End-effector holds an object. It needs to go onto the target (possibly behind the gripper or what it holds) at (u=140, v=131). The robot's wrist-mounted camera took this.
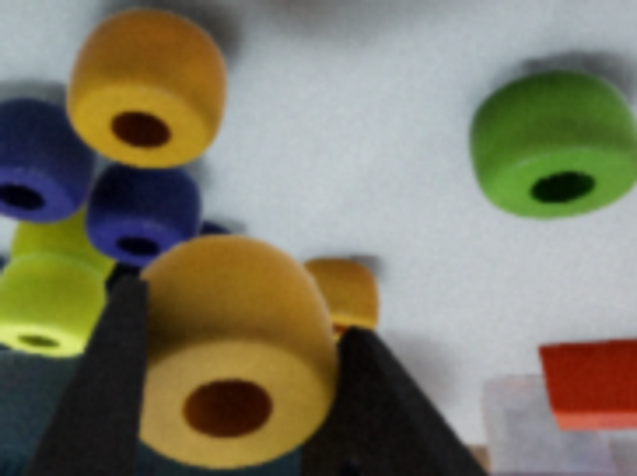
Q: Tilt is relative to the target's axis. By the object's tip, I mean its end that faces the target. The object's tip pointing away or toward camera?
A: away
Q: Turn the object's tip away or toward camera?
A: toward
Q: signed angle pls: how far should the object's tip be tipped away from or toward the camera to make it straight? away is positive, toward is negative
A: -26°
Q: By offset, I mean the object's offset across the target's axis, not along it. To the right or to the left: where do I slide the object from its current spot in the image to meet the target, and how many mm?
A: To the left, 17.3 mm
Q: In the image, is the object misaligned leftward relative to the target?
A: No
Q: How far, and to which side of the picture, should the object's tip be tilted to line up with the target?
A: 3° to the right
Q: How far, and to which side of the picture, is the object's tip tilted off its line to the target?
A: 3° to the left
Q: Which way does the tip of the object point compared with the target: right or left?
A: Left
